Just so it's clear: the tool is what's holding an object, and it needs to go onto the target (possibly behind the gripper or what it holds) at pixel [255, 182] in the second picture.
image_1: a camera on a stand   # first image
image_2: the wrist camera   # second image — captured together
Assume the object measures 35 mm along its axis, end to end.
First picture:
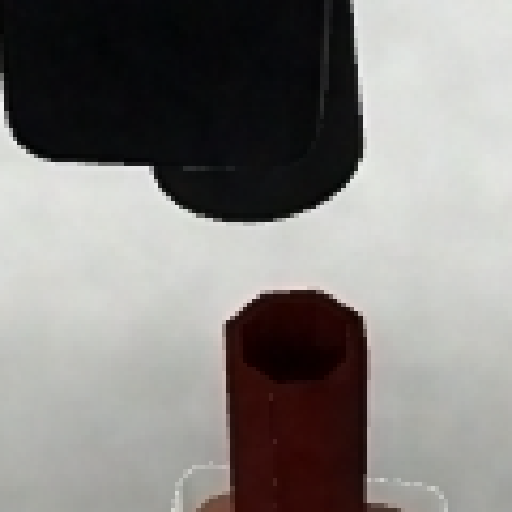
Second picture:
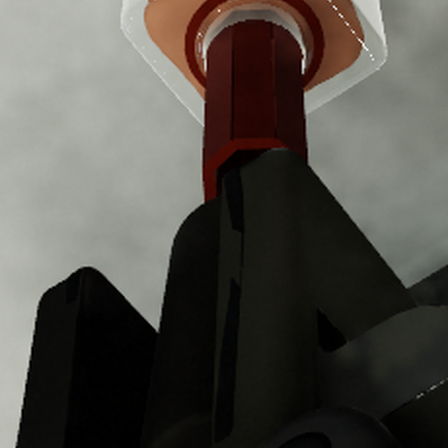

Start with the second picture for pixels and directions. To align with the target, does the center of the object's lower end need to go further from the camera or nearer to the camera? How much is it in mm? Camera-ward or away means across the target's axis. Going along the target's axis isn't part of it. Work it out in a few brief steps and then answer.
The second picture: leading end at (254, 260), target at (255, 182)
The first picture: leading end at (257, 152), target at (295, 341)
Let g be the gap along the axis, d the offset away from the second picture's camera, and s the offset to the right in the second picture
s ≈ -0.3 mm
In the second picture it looks 7.8 mm out along the axis: 0.56 g + 0.83 d = 7.8
In the first picture it looks 14.8 mm out along the axis: 0.68 g - 0.5 d + 0.53 s = 14.8
Solving: g = 19.3 mm, d = -3.6 mm
Answer: 3.6 mm further
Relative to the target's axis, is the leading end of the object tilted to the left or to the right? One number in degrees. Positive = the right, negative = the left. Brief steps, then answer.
Leading end at (254, 260)
10 mm back along its center line: (250, 318)
If it were straight, that would be at (254, 324)
The difference has a component of 4.5 px to the left
At about 10.56 px/mm, that's 4.5 / 10.56 = 0.4 mm
Its back end leans asin(0.4 / 10) = 2° that way, so its leading end points to the right
Answer: 2
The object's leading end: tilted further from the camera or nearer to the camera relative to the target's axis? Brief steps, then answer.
Leading end at (254, 260)
10 mm back along its center line: (250, 318)
If it were straight, that would be at (254, 324)
The difference has a component of 5.6 px nearer to the camera
At about 8.23 px/mm, that's 5.6 / 8.23 = 0.7 mm
Its back end leans asin(0.7 / 10) = 4° that way, so its leading end points further from the camera
Answer: further
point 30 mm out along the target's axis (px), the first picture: (292, 65)
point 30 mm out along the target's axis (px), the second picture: (257, 357)
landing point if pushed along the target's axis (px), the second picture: (253, 156)
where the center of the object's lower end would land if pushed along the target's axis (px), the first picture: (262, 322)
